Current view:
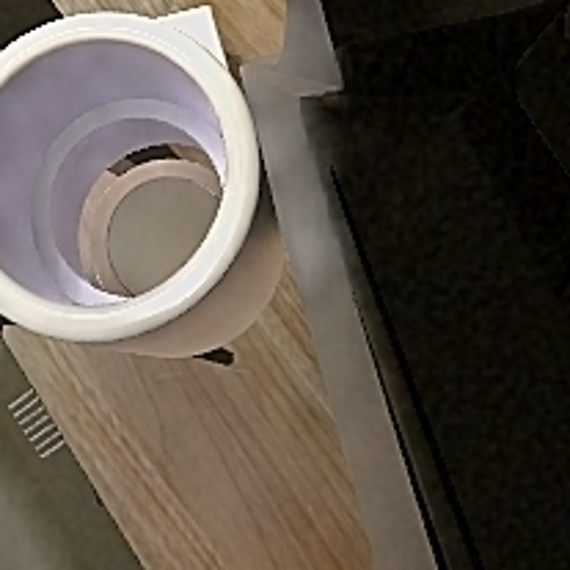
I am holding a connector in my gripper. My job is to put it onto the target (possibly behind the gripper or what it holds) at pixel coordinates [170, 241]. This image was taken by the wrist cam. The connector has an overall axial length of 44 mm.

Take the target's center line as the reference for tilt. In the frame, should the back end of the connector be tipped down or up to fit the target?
down

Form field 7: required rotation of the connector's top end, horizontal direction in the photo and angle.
Right, 7°

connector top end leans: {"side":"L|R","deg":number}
{"side":"L","deg":7}
